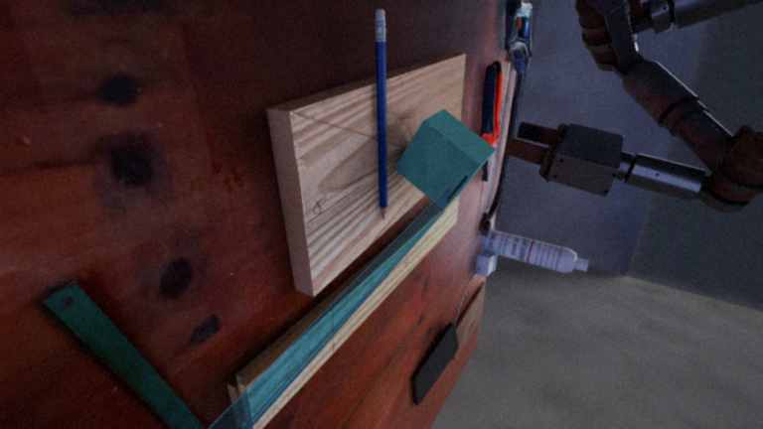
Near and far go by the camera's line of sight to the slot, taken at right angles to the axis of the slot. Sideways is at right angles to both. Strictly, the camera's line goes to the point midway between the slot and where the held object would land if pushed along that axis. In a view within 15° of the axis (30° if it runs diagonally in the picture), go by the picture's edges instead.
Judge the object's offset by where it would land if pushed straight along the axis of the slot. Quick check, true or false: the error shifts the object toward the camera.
False

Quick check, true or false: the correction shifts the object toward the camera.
True

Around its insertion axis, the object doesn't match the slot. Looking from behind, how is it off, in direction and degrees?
Counter-clockwise by 17°

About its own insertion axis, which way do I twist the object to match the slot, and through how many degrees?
Clockwise, through 17 degrees.

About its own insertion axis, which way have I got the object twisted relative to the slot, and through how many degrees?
Counterclockwise, through 17 degrees.
